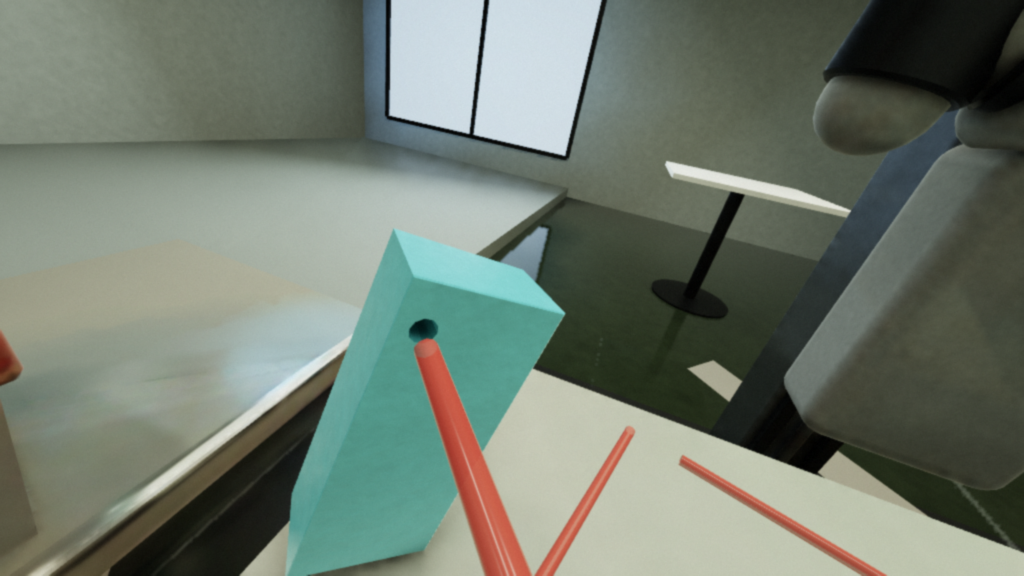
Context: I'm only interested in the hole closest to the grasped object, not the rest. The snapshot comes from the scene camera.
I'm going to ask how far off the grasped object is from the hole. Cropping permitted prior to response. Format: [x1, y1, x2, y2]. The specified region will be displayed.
[350, 270, 500, 420]
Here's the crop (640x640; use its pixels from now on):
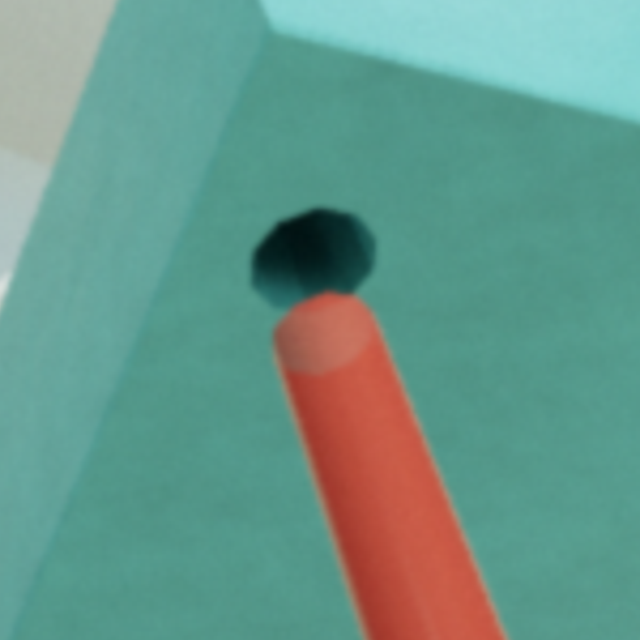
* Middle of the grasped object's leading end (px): [323, 334]
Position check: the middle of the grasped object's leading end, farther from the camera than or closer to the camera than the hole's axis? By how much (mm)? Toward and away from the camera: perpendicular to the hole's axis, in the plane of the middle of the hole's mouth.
Farther, 2.2 mm
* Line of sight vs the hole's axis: 38.4 degrees
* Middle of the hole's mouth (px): [314, 261]
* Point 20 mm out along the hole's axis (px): [412, 527]
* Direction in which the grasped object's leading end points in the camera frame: [-0.42, -0.51, 0.75]
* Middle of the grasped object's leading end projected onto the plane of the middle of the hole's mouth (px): [310, 297]
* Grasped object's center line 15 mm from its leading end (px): [399, 543]
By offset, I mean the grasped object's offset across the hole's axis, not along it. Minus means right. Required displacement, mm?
-0.8 mm
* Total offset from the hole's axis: 2.4 mm
